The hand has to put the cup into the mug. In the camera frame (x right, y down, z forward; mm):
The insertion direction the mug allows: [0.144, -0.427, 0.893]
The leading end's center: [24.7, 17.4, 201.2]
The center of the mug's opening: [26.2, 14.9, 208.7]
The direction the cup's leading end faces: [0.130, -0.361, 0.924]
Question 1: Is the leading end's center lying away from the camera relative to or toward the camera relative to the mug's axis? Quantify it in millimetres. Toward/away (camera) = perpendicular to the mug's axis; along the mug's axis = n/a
Toward, 1.0 mm

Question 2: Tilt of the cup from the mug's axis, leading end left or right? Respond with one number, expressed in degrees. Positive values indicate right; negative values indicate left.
-1

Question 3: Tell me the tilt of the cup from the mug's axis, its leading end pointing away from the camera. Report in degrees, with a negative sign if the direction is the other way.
+4
